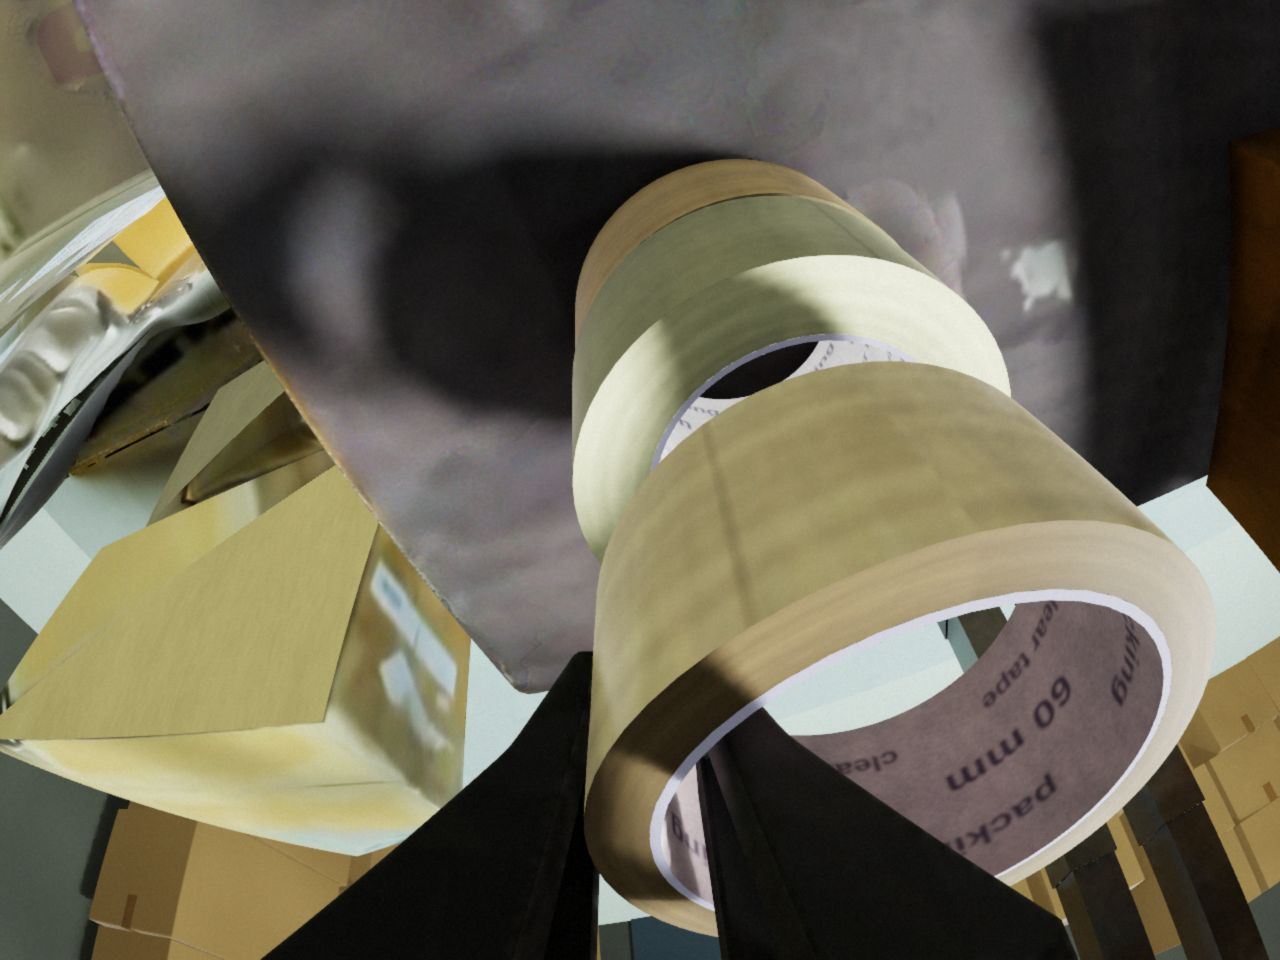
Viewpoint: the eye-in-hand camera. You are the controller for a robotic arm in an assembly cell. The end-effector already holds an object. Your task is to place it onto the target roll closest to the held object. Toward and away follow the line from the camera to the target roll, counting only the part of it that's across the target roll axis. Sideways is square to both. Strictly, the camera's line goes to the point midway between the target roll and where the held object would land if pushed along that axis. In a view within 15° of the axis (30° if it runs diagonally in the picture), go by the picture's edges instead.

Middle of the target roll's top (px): (809, 480)
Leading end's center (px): (853, 606)
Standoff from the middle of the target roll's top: 42.8 mm
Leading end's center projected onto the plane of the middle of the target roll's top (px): (795, 467)
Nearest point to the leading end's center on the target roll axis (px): (867, 617)
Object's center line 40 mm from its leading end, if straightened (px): (923, 796)
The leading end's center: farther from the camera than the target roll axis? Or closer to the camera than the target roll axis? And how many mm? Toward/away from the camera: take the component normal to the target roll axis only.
Closer, 5.4 mm
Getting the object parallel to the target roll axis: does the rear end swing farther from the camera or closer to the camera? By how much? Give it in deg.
Farther, 11°
